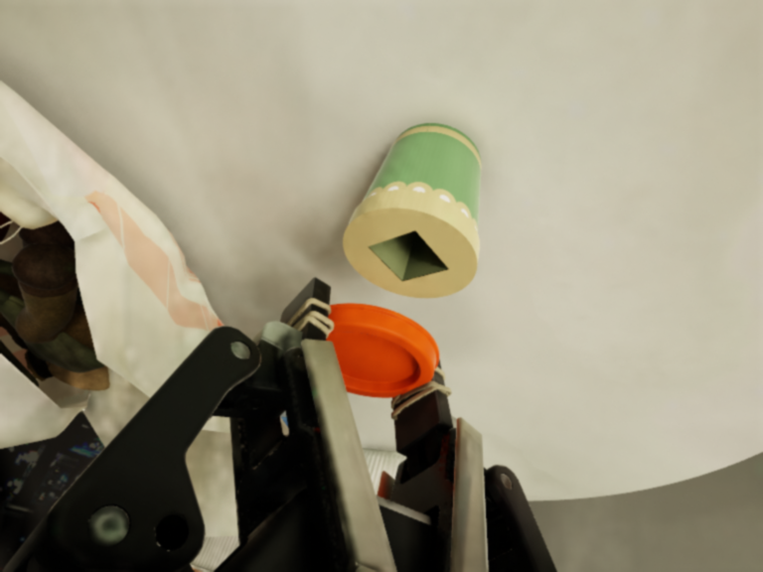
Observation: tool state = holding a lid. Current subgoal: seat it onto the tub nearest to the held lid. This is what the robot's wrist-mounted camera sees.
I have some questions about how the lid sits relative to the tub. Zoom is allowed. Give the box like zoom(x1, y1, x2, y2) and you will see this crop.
zoom(270, 120, 590, 440)
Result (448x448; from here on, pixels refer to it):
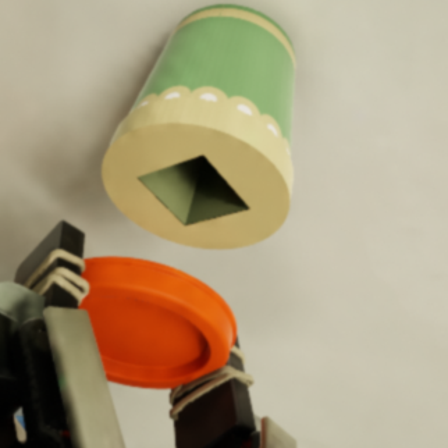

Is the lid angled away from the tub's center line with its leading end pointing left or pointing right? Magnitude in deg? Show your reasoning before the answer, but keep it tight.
Leading end at [137, 318]
10 mm back along its center line: [129, 351]
If it were straight, that would be at [126, 352]
The difference has a component of 2.5 px right
At about 3.99 px/mm, that's 2.5 / 3.99 = 0.6 mm
Its rear end leans asin(0.6 / 10) = 3° that way, so its leading end points left
So: 3° left

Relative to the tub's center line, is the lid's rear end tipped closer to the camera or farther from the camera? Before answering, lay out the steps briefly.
If it were straight, the lid would be seen about 64° from end-on
It's seen about 58° from end-on
Its rear end leans 64 - 58 = 6° closer to the camera, so its leading end points farther from the camera
So: Closer

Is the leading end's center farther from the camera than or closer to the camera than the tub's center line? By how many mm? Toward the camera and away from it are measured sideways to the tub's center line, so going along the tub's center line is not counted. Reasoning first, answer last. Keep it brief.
Leading end at [137, 318], tub at [193, 193]
Gap along the axis ≈ 22.4 mm
Pushed straight on, it lands at [158, 248]
Its miss has a component of 62.9 px farther from the camera
Scale that way ≈ 2.21 px/mm
Offset = 62.9 / 2.21 = 28.5 mm
So: 28.5 mm farther

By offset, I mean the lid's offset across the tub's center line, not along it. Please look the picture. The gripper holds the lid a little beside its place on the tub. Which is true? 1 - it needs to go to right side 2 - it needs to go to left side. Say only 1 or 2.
1

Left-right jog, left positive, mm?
-4.7 mm
